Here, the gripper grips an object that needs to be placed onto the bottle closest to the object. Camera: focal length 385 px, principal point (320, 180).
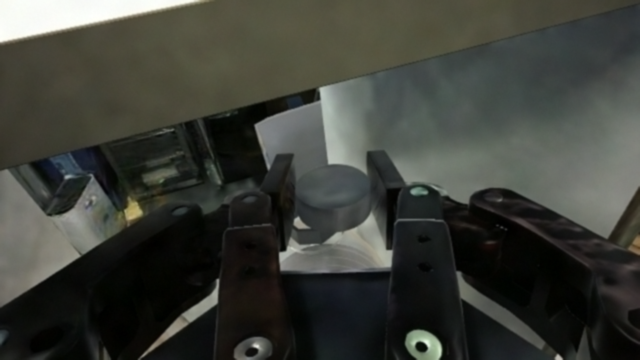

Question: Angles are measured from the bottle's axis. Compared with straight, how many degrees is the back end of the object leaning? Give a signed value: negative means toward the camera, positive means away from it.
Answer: +6°

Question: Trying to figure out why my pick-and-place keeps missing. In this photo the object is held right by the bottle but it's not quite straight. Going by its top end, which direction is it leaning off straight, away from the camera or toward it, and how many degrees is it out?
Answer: Away from the camera, 6°

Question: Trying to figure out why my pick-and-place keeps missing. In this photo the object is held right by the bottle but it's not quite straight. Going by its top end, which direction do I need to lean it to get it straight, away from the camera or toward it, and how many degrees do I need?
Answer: Toward the camera, 6°

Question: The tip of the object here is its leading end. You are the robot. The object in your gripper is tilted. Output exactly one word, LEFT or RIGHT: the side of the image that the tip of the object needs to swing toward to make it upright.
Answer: RIGHT

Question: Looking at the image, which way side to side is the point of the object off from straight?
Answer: Left

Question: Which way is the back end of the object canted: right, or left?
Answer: It's canted right.

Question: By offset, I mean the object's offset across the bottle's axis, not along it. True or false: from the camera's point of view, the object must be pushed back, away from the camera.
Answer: True

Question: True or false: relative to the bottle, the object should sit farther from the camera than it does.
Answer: True

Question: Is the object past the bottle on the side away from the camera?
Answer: No

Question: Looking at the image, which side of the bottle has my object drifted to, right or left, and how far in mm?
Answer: Right, 9.4 mm

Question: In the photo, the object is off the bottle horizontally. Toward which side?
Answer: The right side

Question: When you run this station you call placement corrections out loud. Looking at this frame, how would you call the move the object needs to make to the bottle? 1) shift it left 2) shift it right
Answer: 1
